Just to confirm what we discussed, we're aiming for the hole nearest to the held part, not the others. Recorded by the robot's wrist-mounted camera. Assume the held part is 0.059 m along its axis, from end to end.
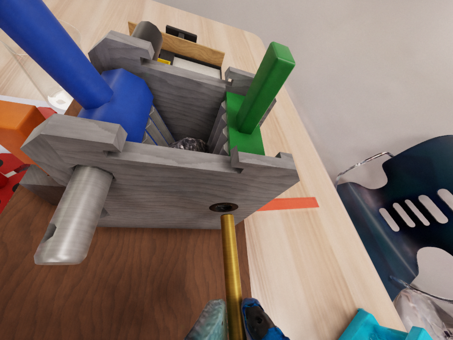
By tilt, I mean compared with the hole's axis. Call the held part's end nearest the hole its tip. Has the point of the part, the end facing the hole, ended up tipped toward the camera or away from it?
Toward the camera
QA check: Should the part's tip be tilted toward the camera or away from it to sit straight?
The tip should be tilted 3° away from the camera.
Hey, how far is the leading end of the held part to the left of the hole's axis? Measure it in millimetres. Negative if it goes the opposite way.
-1.7
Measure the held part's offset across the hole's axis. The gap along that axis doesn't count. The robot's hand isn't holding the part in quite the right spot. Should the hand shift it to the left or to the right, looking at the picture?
It should shift it to the left.
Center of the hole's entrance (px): [223, 207]
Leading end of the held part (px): [226, 215]
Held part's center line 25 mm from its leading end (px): [231, 262]
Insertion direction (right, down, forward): [-0.03, -0.86, 0.51]
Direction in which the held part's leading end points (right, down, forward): [-0.09, -0.88, 0.46]
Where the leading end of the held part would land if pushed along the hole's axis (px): [226, 207]
